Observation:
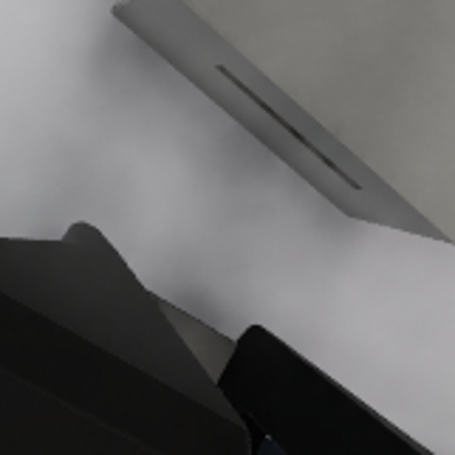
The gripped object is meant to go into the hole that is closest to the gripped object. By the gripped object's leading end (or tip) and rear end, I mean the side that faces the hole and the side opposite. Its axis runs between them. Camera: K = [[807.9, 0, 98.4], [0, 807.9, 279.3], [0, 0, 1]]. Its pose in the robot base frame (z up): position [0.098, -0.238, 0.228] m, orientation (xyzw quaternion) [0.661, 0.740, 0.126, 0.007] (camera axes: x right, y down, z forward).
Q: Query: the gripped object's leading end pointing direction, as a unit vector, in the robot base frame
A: [-0.89, 0.42, -0.16]

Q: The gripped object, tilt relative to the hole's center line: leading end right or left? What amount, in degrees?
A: left, 8°

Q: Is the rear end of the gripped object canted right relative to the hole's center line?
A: yes

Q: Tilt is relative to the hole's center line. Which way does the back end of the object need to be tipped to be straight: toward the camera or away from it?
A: The back end needs to be tipped away from the camera.

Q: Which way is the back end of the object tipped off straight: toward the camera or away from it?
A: The back end is tipped toward the camera.

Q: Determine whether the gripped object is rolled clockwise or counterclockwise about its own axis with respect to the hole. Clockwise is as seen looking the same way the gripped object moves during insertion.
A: counterclockwise

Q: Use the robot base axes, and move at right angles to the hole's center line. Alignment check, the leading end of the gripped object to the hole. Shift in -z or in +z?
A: -z

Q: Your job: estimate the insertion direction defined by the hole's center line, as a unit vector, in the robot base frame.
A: [-0.86, 0.51, 0.00]

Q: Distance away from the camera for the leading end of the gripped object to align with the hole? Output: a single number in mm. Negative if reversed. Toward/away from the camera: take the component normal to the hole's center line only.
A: +3

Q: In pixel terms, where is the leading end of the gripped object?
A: [157, 296]

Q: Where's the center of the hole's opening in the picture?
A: [290, 129]

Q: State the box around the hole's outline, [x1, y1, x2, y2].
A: [214, 65, 364, 190]

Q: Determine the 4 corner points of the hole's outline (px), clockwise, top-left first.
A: [214, 66], [221, 65], [364, 190], [353, 188]

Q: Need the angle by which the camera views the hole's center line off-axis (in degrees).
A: 77°

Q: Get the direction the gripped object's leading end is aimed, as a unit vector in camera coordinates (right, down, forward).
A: [0.50, -0.86, 0.07]

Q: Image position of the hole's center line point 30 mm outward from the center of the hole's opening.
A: [165, 289]

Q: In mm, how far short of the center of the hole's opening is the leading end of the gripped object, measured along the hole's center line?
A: 31 mm

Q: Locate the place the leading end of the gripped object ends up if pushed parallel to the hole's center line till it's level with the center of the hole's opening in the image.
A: [291, 125]
